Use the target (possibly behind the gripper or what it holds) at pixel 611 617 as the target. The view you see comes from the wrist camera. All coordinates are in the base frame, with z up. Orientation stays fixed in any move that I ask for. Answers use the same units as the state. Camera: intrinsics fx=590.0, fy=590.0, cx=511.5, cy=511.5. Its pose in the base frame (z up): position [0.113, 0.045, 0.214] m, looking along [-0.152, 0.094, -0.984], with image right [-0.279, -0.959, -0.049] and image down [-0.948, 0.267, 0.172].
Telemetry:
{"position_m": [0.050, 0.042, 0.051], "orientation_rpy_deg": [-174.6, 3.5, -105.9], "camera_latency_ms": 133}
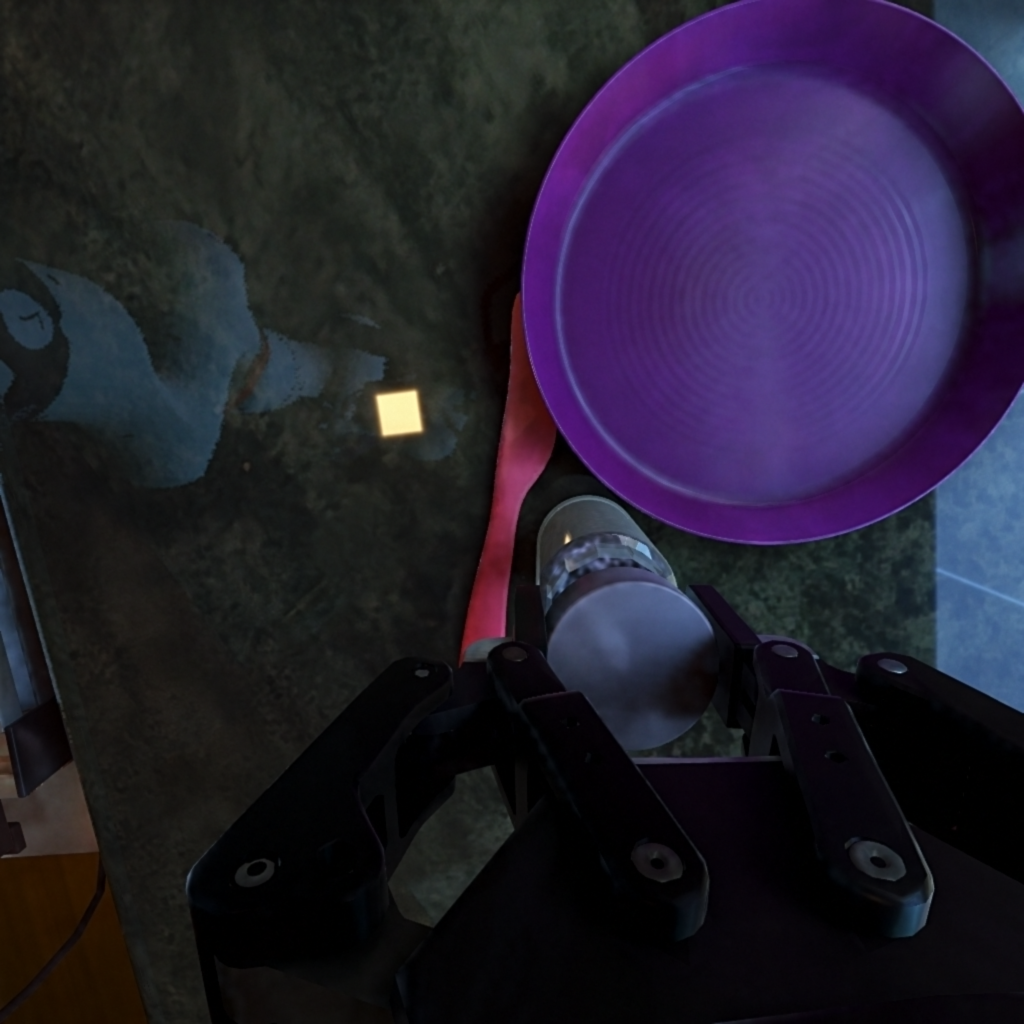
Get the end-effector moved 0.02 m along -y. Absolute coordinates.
[0.050, 0.022, 0.051]

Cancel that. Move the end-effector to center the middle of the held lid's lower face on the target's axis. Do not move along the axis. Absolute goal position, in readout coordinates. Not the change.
[0.055, 0.042, 0.051]
